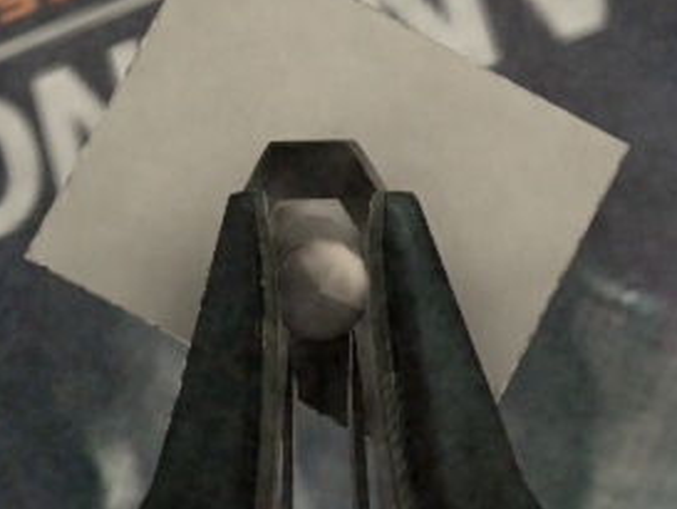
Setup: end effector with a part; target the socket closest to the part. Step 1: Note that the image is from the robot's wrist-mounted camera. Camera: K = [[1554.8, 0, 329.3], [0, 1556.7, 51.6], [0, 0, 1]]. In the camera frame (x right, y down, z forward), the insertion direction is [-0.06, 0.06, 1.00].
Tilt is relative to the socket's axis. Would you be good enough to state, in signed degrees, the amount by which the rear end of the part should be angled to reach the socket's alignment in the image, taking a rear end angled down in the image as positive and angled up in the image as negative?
-5°

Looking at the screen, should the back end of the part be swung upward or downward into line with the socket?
upward

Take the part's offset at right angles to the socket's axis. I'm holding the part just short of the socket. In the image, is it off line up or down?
down

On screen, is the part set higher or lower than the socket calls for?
lower

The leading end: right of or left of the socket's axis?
Left

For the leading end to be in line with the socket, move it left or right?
Right

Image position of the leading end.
[308, 249]

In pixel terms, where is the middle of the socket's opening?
[316, 214]

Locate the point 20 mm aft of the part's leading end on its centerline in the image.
[320, 285]

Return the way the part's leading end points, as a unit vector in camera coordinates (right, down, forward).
[-0.07, -0.03, 1.00]

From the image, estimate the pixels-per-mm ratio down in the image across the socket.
9.9

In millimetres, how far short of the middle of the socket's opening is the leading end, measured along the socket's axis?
Can't tell exactly from nearly end-on: about 0 to 7 mm. A look from the side would settle it.

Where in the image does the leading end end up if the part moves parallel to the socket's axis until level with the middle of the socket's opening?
[308, 248]
